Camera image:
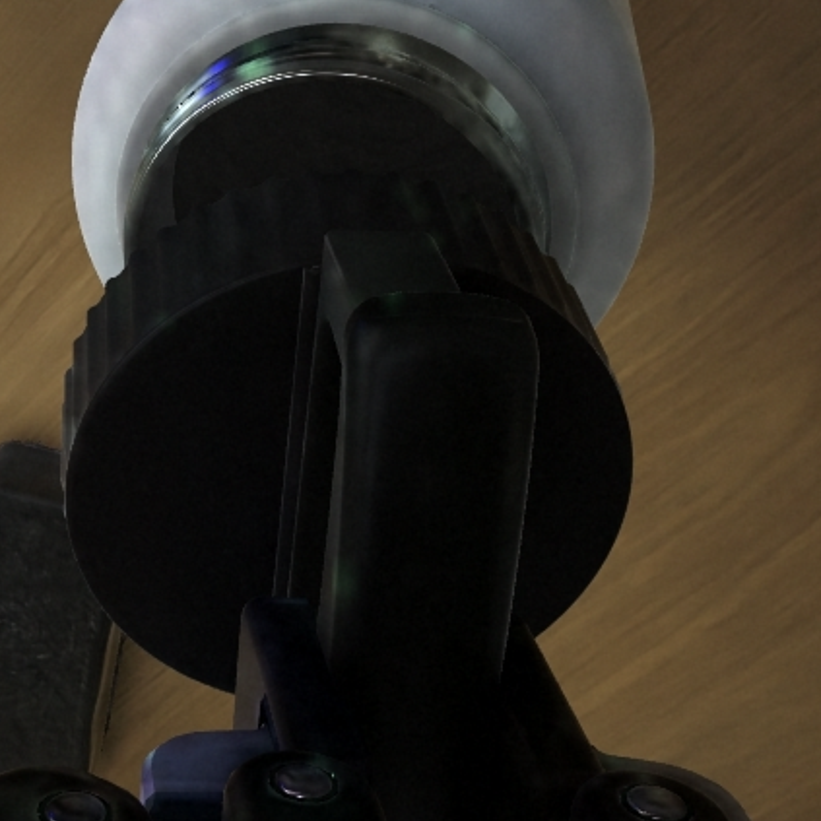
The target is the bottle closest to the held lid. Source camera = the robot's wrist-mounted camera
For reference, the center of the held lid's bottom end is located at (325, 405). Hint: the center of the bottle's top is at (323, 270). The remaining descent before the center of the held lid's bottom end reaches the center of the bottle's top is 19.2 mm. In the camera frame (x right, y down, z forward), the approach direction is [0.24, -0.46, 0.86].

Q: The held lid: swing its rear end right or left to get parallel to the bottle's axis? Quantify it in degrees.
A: left, 14°

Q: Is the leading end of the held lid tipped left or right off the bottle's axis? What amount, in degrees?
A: left, 14°
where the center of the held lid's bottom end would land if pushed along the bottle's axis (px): (341, 342)

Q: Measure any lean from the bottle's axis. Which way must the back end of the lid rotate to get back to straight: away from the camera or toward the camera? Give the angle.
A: Toward the camera, 3°

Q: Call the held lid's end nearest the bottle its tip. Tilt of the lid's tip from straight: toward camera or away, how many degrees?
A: Toward, 3°

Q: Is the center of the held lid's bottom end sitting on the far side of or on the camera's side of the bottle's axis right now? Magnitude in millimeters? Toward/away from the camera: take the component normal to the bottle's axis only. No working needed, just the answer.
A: far side, 10 mm
